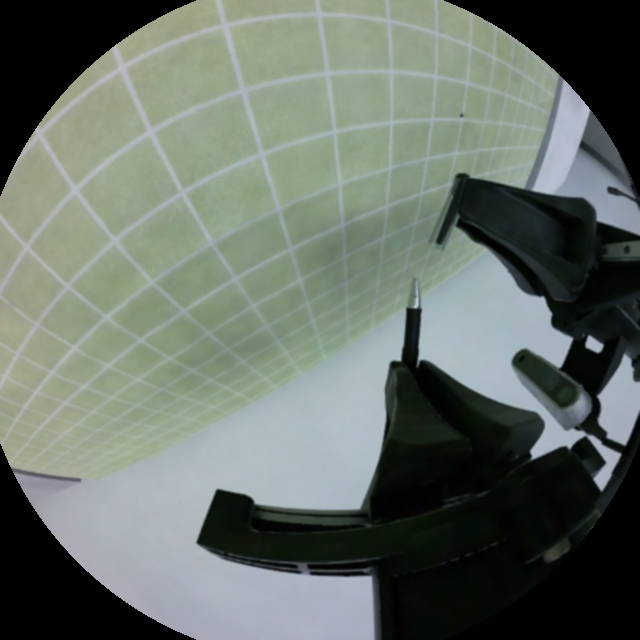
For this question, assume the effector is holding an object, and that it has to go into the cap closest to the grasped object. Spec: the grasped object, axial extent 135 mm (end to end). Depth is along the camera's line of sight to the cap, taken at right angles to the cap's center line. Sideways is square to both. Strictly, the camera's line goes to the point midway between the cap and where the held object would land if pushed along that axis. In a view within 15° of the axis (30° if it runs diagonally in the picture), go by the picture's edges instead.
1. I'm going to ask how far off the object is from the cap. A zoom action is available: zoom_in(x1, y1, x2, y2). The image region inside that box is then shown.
zoom_in(340, 210, 470, 340)
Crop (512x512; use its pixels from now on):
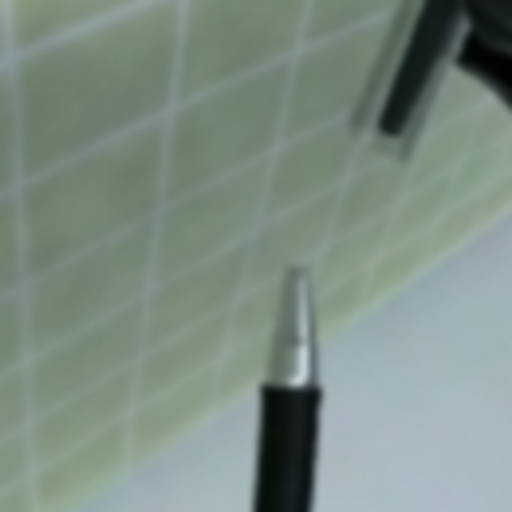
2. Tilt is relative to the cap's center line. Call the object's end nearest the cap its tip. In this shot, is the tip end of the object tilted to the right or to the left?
It's tilted to the left.
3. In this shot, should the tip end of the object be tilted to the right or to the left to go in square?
It should be tilted to the right.
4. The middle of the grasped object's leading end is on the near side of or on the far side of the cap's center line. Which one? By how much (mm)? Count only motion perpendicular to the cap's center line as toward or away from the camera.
Can't tell exactly from this view: probably between 2.0 mm to the near side and 9.0 mm to the far side. A closer look or another angle would help.
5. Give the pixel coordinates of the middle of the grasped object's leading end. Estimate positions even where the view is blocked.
[296, 266]
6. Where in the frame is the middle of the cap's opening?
[377, 143]
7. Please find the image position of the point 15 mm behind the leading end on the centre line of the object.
[291, 382]
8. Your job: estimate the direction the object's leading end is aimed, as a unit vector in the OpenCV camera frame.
[0.02, -0.99, -0.14]
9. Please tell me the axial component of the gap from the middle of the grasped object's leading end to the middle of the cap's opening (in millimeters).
19.0
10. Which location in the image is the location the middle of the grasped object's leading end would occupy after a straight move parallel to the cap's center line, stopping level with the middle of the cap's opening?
[357, 137]
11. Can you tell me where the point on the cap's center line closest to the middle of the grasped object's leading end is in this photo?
[315, 275]
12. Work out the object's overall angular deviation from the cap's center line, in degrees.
25
